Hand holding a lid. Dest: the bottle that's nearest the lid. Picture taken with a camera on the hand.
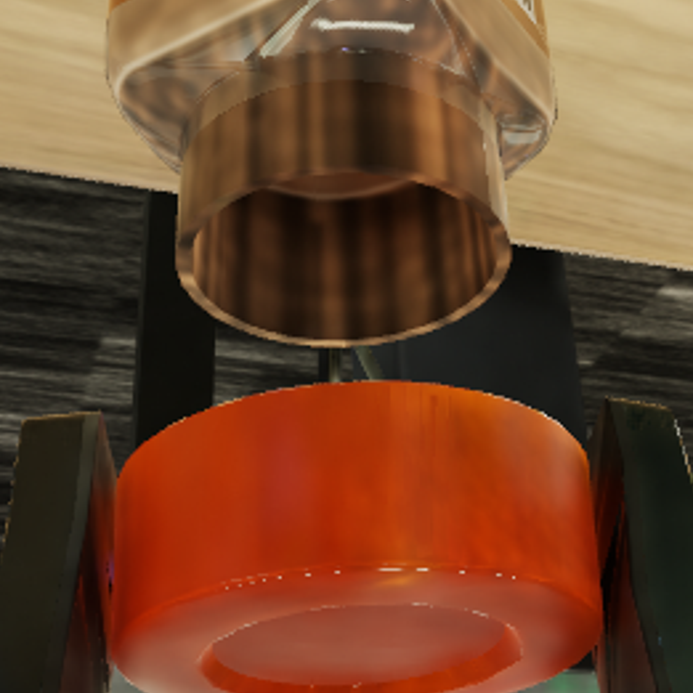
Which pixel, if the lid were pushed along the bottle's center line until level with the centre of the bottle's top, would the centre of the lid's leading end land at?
(347, 225)
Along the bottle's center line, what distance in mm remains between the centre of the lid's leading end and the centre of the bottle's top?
30.4 mm
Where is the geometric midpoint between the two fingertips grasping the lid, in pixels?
(354, 433)
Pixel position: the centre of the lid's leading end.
(356, 489)
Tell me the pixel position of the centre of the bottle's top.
(345, 264)
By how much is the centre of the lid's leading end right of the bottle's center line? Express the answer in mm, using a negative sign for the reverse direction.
0.3
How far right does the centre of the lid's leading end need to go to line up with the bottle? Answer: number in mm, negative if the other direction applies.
-0.3
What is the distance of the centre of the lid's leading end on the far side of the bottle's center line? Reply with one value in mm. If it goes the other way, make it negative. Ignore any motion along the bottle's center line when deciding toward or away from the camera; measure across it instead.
-7.8
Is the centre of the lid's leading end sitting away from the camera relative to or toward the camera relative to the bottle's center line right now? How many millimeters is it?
7.8 mm toward
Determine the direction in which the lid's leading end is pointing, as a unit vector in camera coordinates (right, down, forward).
[-0.08, -0.84, 0.53]
